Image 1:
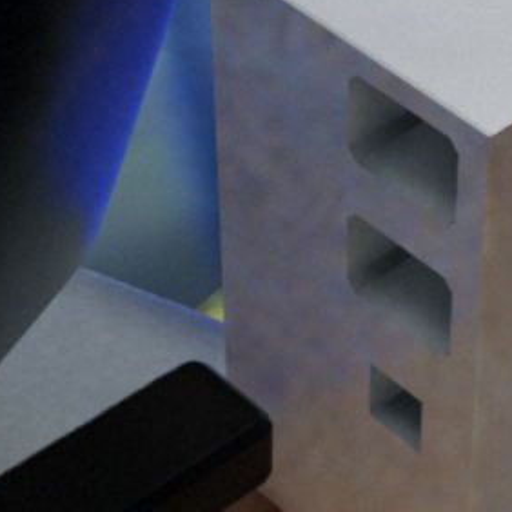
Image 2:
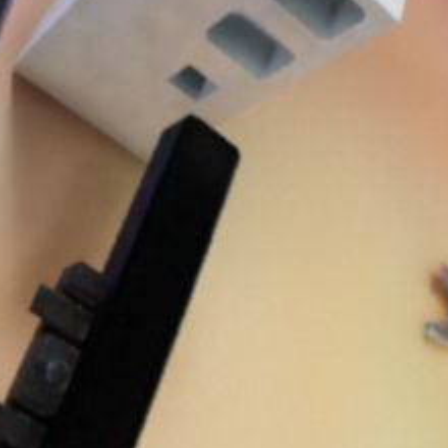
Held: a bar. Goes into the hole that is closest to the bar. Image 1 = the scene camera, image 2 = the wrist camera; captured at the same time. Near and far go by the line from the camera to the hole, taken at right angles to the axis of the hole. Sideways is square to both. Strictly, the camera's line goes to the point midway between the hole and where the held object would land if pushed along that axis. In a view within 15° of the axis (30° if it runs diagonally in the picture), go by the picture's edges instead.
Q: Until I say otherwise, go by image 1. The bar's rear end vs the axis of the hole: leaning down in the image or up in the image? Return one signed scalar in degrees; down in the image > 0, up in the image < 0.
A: -1
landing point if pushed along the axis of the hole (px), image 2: [238, 52]
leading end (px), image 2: [204, 137]
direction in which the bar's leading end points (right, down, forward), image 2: [0.34, -0.81, 0.48]
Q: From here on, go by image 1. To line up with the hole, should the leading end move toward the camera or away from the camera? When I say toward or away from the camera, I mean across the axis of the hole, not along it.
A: toward
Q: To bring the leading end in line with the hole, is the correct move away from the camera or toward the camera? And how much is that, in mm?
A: toward, 3.5 mm
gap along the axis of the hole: 27.0 mm
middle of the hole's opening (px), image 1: [398, 285]
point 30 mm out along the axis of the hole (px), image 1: [220, 403]
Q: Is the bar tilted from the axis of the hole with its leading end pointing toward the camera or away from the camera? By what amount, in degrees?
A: away, 1 degree
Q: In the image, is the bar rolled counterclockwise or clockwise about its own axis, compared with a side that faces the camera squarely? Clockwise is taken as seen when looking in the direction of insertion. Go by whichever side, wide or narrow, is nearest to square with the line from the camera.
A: counterclockwise
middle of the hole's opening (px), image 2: [249, 46]
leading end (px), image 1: [238, 412]
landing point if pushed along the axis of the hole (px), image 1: [395, 306]
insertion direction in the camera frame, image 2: [0.35, -0.82, 0.46]
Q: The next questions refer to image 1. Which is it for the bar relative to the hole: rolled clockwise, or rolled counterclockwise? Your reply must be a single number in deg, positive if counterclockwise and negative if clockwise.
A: -1
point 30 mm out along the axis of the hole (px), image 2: [212, 142]
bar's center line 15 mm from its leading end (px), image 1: [142, 473]
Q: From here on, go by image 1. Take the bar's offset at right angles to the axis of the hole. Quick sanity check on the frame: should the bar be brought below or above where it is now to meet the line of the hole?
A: Above
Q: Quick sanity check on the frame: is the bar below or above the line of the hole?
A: Below
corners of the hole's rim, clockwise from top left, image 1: [347, 207], [452, 283], [449, 363], [347, 287]
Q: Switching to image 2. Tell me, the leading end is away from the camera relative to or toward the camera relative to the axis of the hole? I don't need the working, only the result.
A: away
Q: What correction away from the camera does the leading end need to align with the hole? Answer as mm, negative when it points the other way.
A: -3.5
